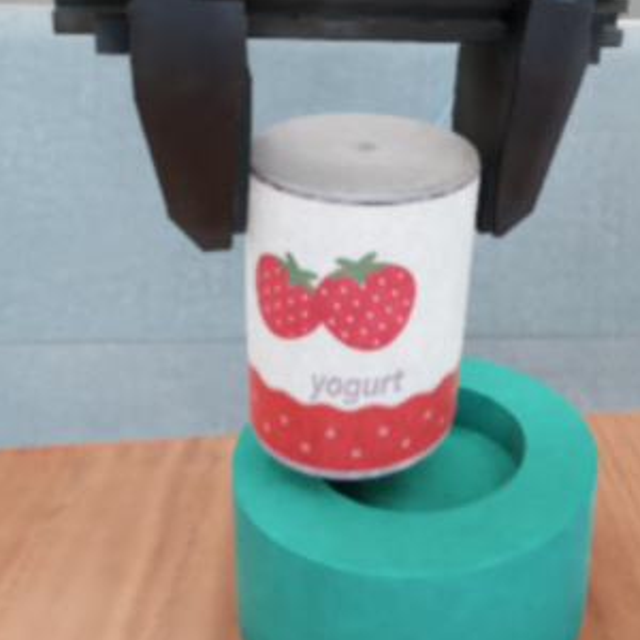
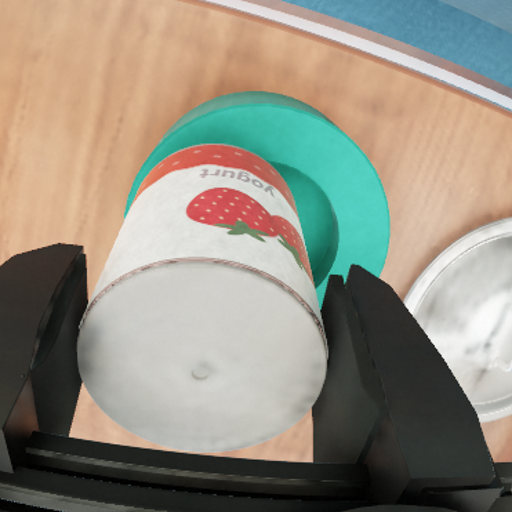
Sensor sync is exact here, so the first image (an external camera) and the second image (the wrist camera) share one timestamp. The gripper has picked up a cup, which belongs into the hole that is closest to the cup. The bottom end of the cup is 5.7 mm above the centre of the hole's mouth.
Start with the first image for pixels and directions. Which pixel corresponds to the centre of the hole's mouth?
(418, 438)
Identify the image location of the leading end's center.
(354, 407)
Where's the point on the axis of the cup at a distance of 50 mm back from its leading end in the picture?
(363, 197)
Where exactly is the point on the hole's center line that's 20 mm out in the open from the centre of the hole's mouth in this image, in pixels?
(421, 355)
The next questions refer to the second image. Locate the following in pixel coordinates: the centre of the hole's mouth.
(257, 240)
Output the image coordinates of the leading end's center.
(214, 219)
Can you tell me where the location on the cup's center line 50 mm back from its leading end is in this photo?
(203, 337)
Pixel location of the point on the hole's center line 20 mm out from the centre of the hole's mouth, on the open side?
(260, 270)
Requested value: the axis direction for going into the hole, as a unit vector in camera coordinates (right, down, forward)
[0.07, -0.37, 0.93]
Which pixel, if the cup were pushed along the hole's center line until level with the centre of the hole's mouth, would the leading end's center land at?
(215, 213)
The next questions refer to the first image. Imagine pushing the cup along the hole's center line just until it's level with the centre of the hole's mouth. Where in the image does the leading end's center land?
(354, 430)
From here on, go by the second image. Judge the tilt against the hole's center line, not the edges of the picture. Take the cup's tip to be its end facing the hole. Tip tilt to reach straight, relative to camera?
7° away from the camera.
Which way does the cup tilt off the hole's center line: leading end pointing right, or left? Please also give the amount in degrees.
0 degrees
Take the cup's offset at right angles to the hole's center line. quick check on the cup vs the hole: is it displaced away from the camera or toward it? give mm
toward the camera, 8.3 mm
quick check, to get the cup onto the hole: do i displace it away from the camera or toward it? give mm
away from the camera, 8.3 mm
